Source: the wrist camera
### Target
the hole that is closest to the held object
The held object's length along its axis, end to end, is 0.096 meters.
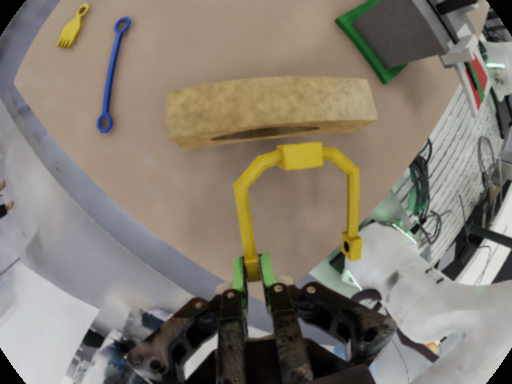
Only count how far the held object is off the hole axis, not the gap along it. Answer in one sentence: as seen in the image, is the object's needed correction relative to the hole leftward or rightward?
Its needed correction is leftward.
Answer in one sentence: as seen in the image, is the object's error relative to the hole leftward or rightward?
Its error is rightward.
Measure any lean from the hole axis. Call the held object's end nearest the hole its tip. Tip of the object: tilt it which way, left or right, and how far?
2° to the left
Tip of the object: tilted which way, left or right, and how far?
2° to the right
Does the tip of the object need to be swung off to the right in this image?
No.
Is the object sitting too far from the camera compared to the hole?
No
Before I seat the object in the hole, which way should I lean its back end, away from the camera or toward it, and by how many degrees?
Toward the camera, by 11 degrees.
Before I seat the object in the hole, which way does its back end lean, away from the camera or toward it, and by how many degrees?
Away from the camera, by 11 degrees.
